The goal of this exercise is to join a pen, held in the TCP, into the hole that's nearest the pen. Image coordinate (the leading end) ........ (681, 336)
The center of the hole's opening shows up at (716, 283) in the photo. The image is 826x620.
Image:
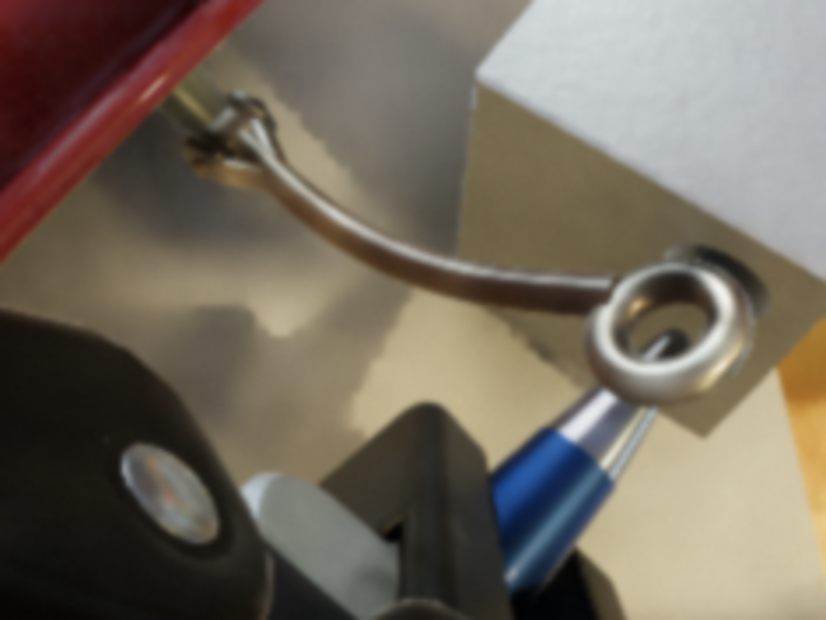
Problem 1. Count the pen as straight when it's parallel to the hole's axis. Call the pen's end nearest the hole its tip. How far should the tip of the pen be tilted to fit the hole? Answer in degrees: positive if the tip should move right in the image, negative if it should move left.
-9.6°
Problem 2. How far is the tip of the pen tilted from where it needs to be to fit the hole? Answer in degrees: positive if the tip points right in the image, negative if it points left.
+9.6°
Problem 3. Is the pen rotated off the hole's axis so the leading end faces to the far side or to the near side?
Near side
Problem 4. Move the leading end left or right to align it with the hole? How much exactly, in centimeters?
0.04 cm right
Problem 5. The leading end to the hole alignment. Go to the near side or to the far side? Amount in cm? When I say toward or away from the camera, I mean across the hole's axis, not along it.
0.79 cm to the near side
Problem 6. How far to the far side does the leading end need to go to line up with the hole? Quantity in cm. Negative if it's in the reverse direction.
-0.79
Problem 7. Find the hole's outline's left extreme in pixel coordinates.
(665, 254)
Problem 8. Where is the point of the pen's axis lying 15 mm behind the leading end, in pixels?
(579, 457)
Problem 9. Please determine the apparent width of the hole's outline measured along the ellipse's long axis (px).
118
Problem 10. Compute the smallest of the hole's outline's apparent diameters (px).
57
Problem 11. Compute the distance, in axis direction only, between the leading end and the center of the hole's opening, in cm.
0.24
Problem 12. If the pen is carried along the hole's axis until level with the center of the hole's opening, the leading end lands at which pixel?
(693, 316)
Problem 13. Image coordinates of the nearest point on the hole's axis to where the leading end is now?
(705, 304)
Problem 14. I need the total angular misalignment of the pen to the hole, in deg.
10.1
